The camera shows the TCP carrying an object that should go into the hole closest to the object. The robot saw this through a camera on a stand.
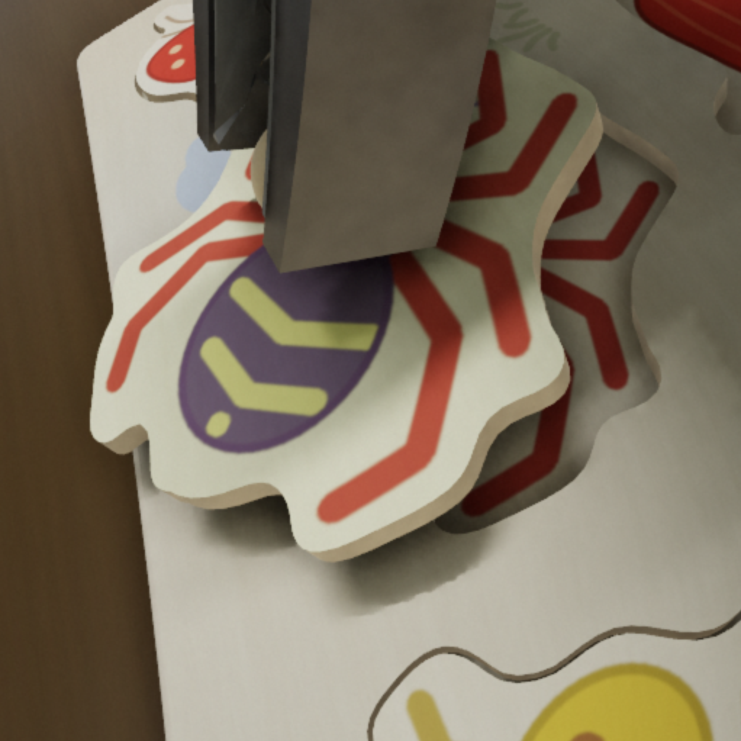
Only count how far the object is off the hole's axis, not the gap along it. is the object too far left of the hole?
yes

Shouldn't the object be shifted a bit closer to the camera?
No

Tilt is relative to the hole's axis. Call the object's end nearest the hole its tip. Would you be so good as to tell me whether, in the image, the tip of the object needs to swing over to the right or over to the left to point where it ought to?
It needs to swing 7° over to the left.

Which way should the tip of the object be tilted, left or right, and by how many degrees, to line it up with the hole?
Left, 7 degrees
